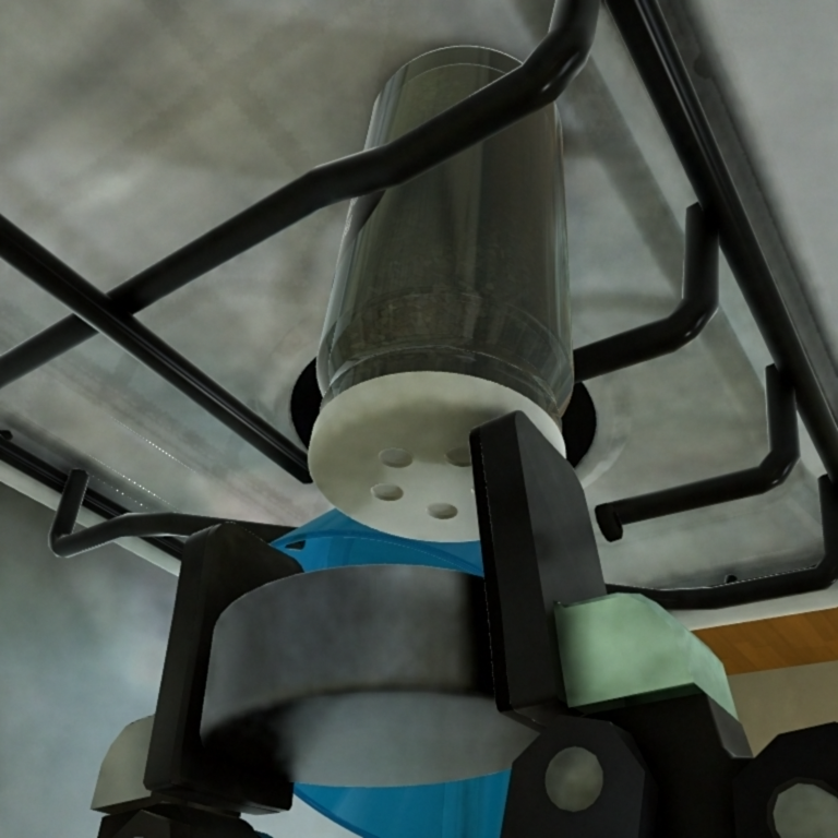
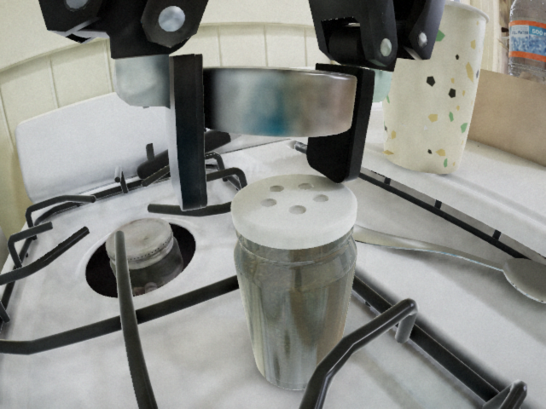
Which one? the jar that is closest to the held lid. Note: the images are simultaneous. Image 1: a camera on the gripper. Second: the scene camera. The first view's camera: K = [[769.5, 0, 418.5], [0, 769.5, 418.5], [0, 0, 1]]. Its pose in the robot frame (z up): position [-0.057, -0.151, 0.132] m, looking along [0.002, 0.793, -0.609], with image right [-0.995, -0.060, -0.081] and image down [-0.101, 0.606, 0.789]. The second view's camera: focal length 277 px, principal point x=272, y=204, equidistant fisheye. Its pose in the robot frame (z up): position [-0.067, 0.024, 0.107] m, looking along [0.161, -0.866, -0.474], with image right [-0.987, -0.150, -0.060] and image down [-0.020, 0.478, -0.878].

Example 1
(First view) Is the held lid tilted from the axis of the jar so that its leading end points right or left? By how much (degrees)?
left, 6°
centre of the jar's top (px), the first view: x=434, y=483
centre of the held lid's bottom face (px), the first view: x=382, y=636
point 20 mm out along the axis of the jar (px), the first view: x=424, y=606
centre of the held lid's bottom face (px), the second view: x=271, y=117
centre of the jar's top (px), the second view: x=293, y=196
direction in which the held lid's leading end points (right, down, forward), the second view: [-0.05, 0.87, 0.49]
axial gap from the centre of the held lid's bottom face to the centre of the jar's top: 24.6 mm
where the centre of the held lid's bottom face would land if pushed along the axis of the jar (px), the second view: x=276, y=196
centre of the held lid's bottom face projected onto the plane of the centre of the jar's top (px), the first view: x=400, y=481
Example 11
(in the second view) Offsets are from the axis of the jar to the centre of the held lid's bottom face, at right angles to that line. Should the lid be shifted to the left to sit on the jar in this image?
No
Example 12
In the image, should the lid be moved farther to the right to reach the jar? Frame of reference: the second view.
Yes
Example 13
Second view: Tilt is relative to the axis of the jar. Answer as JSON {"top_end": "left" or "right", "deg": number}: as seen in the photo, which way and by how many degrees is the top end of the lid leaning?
{"top_end": "right", "deg": 6}
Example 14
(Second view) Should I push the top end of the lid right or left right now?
Left
